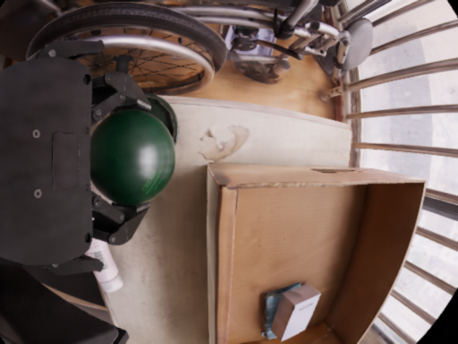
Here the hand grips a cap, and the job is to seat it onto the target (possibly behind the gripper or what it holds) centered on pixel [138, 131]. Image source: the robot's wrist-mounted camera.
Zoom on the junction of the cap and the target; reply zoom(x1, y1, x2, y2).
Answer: zoom(70, 60, 270, 260)
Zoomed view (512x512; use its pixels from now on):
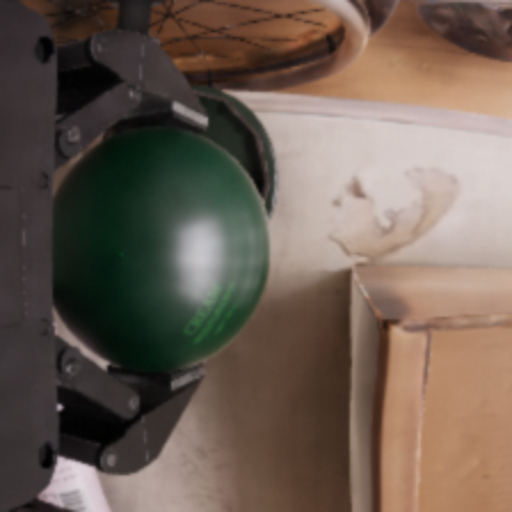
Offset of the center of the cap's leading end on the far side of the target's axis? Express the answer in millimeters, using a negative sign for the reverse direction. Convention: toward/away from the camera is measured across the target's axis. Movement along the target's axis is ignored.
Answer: -0.8
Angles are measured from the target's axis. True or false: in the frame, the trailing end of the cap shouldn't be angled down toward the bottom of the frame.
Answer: False
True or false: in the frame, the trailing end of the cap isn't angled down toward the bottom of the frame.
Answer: True
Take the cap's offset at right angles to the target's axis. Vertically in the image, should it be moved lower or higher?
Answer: Higher
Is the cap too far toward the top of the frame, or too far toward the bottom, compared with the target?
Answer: Too far toward the bottom
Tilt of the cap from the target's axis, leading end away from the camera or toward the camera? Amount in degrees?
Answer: Away, 2 degrees
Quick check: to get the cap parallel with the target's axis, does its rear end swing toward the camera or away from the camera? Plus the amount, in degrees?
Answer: Away, 2 degrees
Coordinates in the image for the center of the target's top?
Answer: (174, 182)
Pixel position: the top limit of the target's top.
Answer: (179, 87)
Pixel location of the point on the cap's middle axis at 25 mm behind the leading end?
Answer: (127, 252)
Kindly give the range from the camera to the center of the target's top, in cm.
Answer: 18.6 cm
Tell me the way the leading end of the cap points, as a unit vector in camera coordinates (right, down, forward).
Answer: [-0.22, -0.10, 0.97]
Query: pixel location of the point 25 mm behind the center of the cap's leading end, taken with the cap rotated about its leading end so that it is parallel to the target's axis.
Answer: (124, 257)
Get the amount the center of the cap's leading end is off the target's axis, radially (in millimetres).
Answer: 22.4 mm
